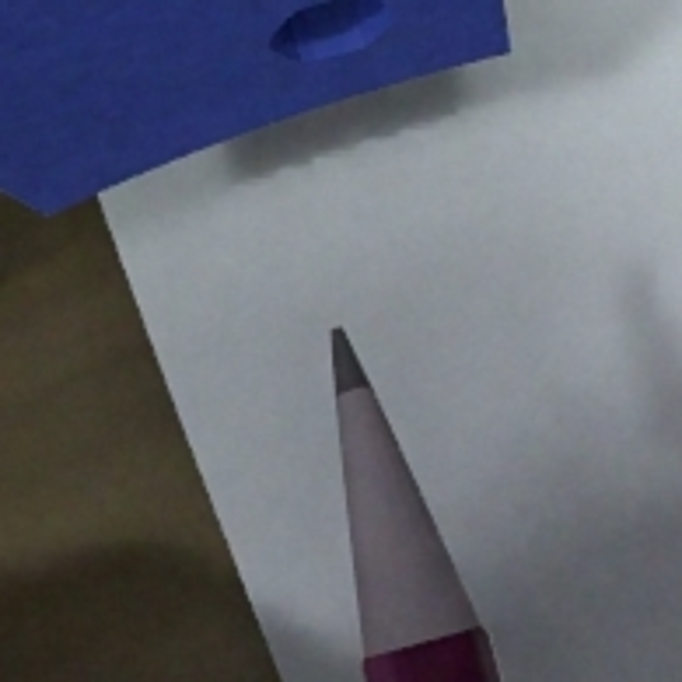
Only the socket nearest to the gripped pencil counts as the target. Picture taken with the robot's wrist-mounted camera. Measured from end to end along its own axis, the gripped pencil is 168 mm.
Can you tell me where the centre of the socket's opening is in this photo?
(332, 29)

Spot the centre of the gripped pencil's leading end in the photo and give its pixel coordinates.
(336, 329)

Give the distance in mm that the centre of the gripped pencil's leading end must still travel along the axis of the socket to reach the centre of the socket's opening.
26.2 mm

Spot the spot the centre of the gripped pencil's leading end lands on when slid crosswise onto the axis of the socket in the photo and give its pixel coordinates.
(421, 334)

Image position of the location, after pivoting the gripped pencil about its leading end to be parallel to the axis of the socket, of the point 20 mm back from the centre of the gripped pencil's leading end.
(420, 625)

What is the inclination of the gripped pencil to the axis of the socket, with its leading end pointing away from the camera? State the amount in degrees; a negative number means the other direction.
0.7

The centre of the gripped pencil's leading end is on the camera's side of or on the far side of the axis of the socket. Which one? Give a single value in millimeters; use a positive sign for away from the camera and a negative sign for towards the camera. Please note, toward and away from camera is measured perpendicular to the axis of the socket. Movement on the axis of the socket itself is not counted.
-7.9

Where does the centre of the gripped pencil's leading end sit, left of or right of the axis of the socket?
Left

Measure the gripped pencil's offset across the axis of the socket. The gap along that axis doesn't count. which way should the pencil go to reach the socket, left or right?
right
